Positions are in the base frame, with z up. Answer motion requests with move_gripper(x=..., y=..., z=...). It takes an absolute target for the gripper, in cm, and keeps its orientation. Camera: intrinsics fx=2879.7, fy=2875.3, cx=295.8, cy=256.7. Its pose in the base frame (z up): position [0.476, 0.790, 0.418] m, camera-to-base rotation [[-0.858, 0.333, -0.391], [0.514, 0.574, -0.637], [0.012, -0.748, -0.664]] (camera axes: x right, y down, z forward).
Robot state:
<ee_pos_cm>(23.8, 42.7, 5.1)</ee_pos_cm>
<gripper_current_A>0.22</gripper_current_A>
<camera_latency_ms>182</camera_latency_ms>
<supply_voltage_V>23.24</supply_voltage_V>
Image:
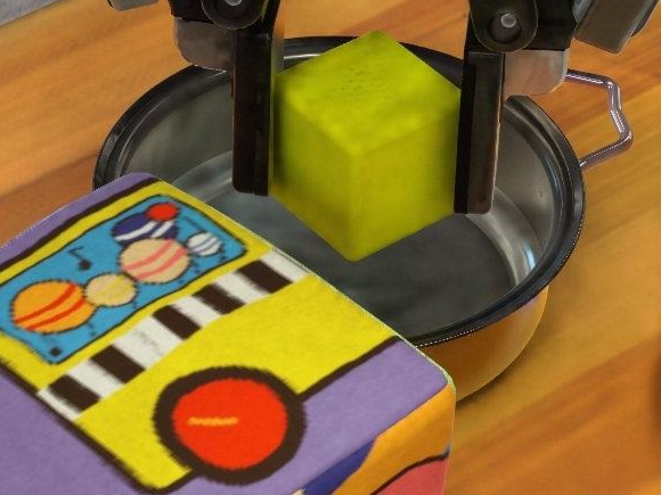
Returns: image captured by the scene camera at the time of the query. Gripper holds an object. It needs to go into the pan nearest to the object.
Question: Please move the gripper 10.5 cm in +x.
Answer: move_gripper(x=34.3, y=42.7, z=5.1)
